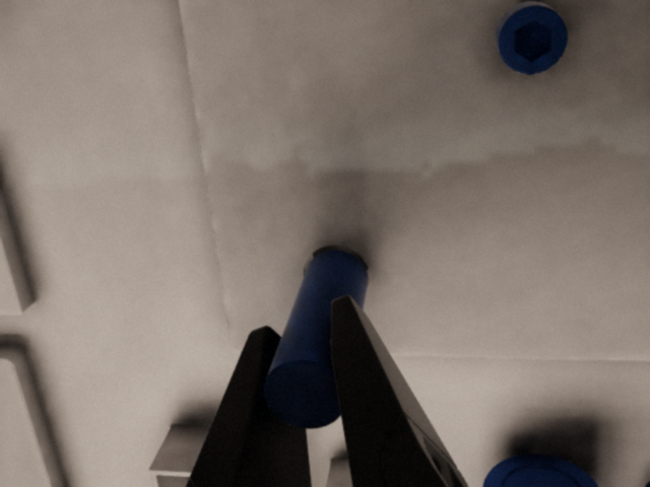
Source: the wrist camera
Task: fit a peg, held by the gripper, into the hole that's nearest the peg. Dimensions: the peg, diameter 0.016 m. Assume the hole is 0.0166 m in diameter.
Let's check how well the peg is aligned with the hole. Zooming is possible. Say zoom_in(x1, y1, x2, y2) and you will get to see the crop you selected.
zoom_in(240, 190, 500, 450)
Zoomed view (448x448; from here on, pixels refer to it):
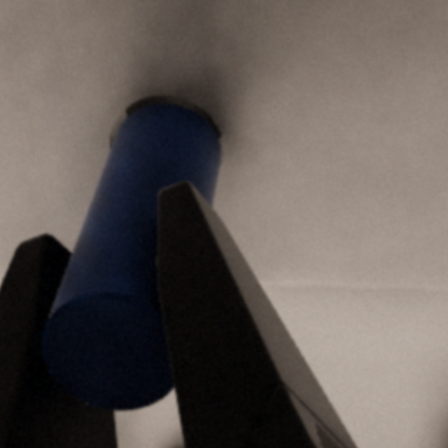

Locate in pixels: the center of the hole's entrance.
(166, 147)

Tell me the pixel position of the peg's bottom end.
(167, 151)

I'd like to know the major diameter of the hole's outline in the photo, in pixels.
113 px

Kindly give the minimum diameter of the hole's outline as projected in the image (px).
98 px

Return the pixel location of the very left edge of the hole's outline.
(111, 131)

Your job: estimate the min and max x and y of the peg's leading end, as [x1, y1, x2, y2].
[114, 102, 221, 197]

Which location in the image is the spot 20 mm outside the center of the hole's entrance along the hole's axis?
(146, 216)

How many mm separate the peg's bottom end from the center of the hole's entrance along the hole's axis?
1 mm

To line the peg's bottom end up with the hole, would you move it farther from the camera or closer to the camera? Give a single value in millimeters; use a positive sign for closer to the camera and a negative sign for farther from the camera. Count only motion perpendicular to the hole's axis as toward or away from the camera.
0

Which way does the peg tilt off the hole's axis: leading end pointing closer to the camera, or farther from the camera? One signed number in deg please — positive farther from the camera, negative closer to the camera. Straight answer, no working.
+0.4

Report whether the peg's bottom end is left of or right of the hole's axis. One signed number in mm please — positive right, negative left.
0

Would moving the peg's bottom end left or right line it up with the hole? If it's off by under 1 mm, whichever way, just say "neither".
neither
